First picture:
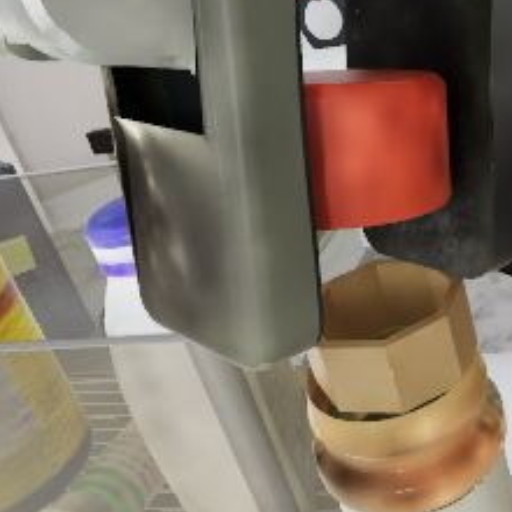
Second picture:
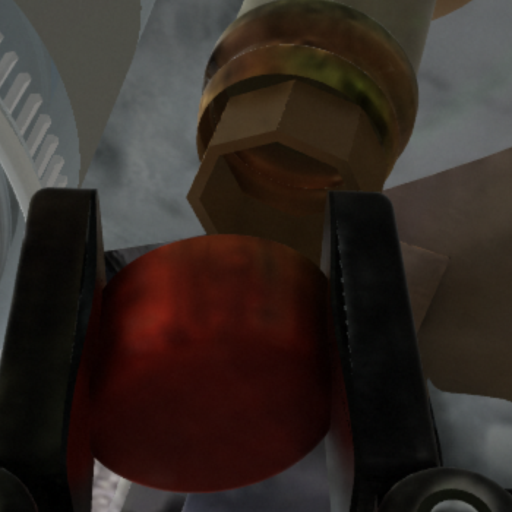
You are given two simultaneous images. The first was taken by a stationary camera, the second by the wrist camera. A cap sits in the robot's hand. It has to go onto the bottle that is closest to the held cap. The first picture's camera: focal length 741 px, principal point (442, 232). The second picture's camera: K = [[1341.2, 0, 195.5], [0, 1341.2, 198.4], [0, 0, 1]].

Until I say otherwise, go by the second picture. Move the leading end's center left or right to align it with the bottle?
right

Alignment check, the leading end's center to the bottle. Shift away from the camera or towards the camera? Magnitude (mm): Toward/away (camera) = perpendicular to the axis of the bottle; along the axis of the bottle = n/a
towards, 3.9 mm

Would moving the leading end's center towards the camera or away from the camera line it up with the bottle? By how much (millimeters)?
towards, 3.9 mm

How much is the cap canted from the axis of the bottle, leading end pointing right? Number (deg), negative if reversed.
-15

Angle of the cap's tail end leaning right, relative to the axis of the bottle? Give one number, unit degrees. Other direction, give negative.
15
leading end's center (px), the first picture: (340, 199)
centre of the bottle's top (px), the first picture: (379, 298)
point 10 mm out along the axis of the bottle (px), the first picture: (358, 227)
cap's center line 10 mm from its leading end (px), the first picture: (334, 106)
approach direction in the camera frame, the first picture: [0.21, 0.87, 0.44]
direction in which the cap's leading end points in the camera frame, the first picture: [0.02, 0.96, 0.27]
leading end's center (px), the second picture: (212, 321)
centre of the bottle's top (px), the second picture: (279, 208)
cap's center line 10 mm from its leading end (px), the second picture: (214, 393)
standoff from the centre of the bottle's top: 15.8 mm
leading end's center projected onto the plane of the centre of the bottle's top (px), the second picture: (247, 225)
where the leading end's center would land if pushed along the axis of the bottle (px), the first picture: (376, 320)

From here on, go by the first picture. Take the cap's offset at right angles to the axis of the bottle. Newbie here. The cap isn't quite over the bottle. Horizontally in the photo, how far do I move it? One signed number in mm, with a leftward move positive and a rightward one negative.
-1.1 mm

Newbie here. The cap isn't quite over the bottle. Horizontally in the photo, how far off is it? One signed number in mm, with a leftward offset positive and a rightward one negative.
+1.1 mm

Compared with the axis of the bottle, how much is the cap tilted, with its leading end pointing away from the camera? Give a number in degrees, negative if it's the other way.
-9

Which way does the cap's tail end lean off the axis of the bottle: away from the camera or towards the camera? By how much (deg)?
away, 9°
